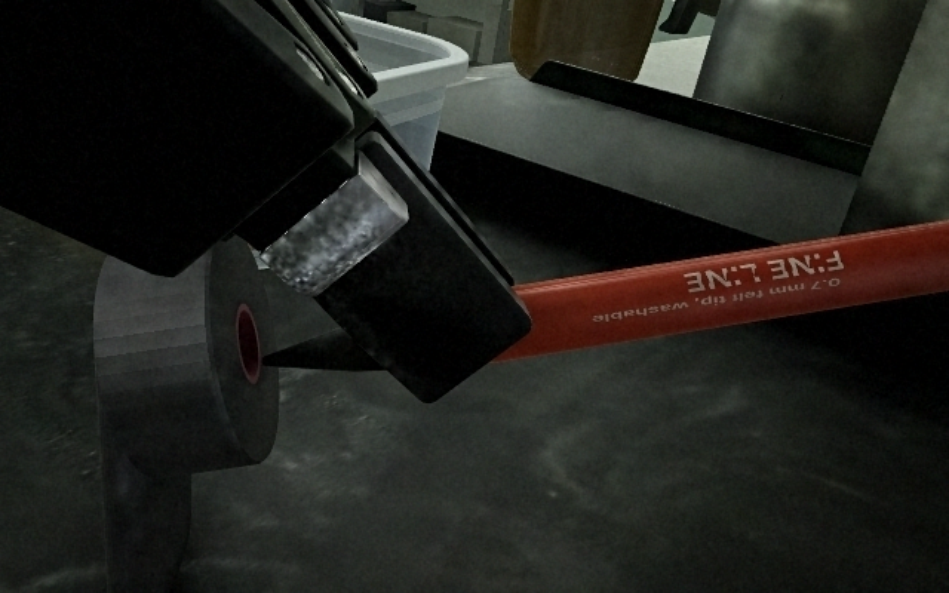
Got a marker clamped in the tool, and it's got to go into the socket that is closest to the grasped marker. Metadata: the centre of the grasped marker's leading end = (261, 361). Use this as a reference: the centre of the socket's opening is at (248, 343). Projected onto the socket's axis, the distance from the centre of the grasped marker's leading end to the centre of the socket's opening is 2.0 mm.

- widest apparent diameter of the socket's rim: 67 px
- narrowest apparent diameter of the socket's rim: 18 px
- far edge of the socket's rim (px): (257, 342)
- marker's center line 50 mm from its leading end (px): (564, 314)
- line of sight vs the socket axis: 75°
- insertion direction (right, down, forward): [-0.99, 0.14, -0.02]
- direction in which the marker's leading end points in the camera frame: [-0.99, 0.15, -0.07]
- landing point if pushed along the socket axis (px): (249, 363)
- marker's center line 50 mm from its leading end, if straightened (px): (567, 317)
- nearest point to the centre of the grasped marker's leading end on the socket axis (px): (260, 341)
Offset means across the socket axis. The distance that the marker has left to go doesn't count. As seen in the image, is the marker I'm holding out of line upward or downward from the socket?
downward
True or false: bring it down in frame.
False
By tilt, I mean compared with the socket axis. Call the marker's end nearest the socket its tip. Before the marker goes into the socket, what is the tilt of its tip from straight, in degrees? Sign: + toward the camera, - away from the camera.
+3°
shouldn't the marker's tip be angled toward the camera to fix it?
no
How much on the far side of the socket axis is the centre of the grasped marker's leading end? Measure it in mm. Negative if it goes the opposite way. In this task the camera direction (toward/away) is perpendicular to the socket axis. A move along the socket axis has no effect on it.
-1.3
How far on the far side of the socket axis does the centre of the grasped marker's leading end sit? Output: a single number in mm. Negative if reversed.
-1.3
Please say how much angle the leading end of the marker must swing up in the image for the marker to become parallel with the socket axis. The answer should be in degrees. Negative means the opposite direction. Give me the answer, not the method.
1
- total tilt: 3°
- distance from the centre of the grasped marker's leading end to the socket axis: 3.5 mm
